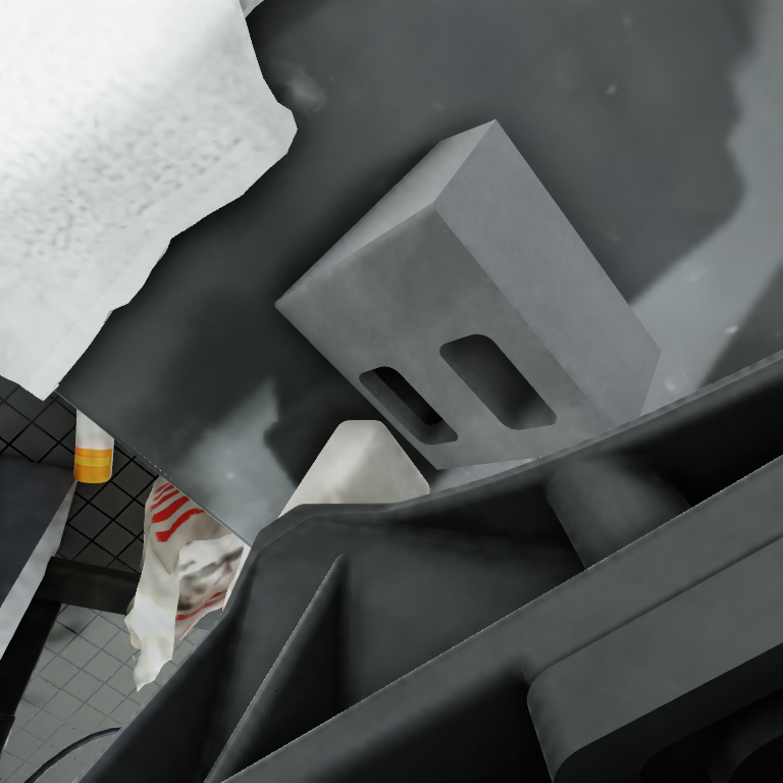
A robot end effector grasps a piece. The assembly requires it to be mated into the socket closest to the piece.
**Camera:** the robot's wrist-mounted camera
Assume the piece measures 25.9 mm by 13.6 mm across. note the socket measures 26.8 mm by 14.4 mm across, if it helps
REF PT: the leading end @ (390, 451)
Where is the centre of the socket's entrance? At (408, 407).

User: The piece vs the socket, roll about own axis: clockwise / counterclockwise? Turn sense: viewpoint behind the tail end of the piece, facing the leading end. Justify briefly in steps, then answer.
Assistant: Across its leading end, its midline runs from (362, 416) to (415, 483)
Matched to the socket, that would run from (354, 416) to (423, 483)
So it's rolled about 13° clockwise
Answer: Clockwise
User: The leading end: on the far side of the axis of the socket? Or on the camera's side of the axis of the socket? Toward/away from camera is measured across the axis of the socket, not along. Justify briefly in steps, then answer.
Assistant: Leading end at (390, 451), socket at (408, 407)
Gap along the axis ≈ 11.5 mm
Pushed straight in, it lands at (412, 414)
Its miss has a component of 4.0 px away from the camera
Scale that way ≈ 2.13 px/mm
Offset = 4.0 / 2.13 = 1.9 mm
Answer: Far side
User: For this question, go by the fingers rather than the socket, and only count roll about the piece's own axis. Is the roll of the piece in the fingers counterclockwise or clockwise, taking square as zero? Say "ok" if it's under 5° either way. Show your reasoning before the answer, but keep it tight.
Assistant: Across its leading end, its midline runs from (362, 416) to (415, 483)
Square in the fingers, that would run from (357, 416) to (421, 483)
So it's rolled about 9° clockwise
Answer: Clockwise
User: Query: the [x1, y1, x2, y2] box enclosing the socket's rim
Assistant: [354, 363, 462, 446]
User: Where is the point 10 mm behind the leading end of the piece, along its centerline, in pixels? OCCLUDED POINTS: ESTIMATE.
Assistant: (370, 485)
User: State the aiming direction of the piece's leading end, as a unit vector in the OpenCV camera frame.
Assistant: [0.46, -0.72, 0.52]
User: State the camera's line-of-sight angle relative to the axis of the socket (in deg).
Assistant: 59
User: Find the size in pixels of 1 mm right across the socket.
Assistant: 4.2
